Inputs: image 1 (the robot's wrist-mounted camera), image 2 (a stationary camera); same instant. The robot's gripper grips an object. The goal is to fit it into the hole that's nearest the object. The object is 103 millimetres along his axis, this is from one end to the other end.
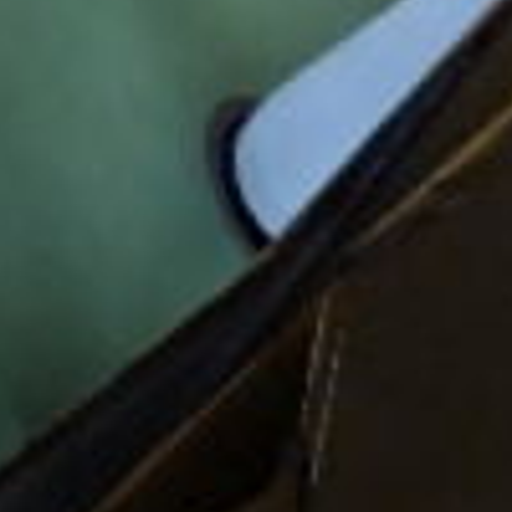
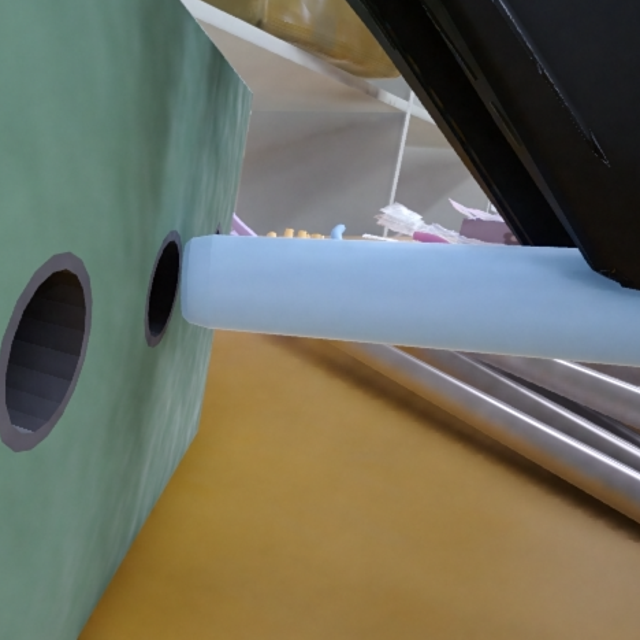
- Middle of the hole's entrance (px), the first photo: (281, 199)

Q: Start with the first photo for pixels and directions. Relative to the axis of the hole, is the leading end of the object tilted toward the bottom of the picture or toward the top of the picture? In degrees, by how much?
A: Down, 4°

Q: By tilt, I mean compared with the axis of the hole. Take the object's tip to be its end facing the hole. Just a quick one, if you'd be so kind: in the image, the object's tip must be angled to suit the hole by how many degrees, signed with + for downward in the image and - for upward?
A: -4°
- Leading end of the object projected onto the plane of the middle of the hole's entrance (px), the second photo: (168, 276)
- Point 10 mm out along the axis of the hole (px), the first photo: (383, 144)
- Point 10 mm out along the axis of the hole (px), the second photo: (237, 304)
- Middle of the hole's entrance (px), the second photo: (164, 288)
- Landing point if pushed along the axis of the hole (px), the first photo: (268, 203)
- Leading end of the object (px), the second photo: (184, 279)

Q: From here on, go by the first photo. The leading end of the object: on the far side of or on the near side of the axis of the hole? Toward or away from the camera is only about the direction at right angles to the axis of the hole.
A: Near side
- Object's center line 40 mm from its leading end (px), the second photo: (529, 301)
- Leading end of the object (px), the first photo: (292, 191)
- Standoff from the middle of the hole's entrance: 2.4 mm

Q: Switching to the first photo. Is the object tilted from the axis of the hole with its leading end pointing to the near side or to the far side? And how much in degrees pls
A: Far side, 9°

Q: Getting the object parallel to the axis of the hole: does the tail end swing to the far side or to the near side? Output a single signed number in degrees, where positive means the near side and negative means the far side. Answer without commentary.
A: -9

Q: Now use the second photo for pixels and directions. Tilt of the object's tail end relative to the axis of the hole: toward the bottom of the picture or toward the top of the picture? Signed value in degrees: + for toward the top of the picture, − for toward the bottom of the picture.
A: +8
